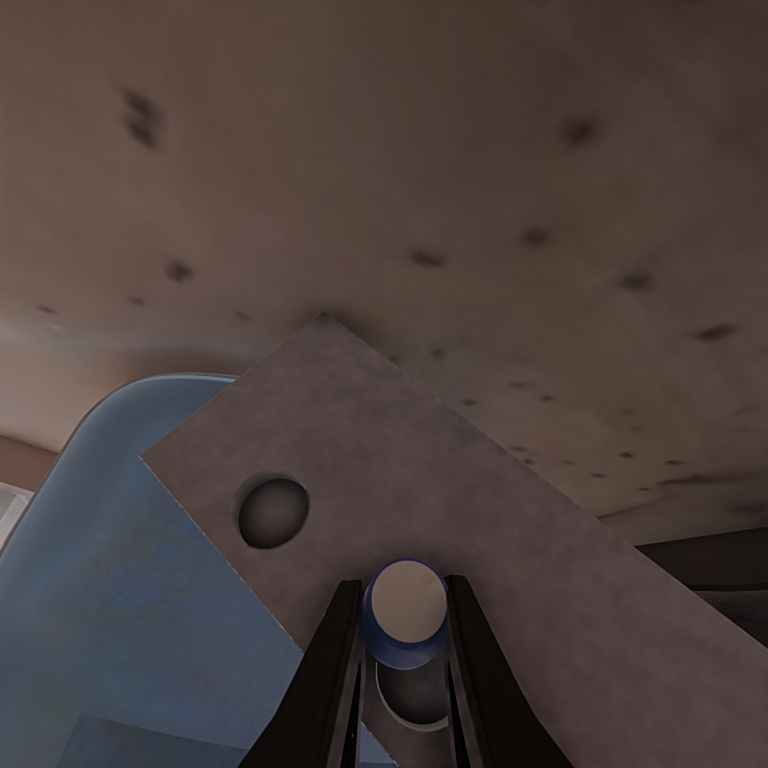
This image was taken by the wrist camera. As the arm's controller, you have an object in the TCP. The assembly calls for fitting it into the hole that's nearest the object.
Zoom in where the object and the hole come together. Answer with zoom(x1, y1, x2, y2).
zoom(260, 398, 630, 768)
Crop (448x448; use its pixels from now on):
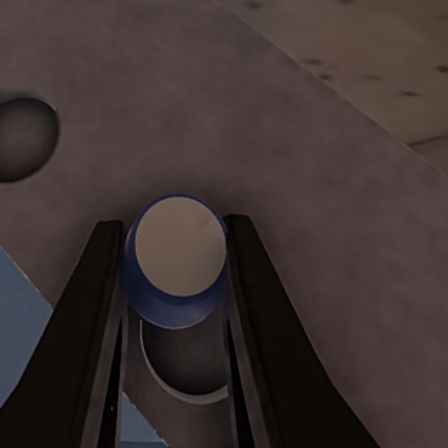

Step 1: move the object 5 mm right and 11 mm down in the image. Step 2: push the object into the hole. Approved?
Not yet. Tilt the object's tail end 4° left and 10° down in the image, pivoting on its leading end. Then make that move, and push it straight in.
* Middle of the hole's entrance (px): (197,330)
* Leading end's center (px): (172,266)
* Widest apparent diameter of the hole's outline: 139 px
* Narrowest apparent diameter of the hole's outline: 115 px
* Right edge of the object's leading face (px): (225,266)
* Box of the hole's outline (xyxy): [140, 265, 255, 404]
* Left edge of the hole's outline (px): (140,330)
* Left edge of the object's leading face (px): (119,265)
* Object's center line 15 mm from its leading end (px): (180,244)
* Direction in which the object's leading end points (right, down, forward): [-0.05, 0.65, 0.76]

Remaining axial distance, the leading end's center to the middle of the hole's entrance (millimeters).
Hard to tell when looking along the axis: about 5 to 19 mm. A side view would settle it.
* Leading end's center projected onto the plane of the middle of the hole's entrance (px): (170,269)
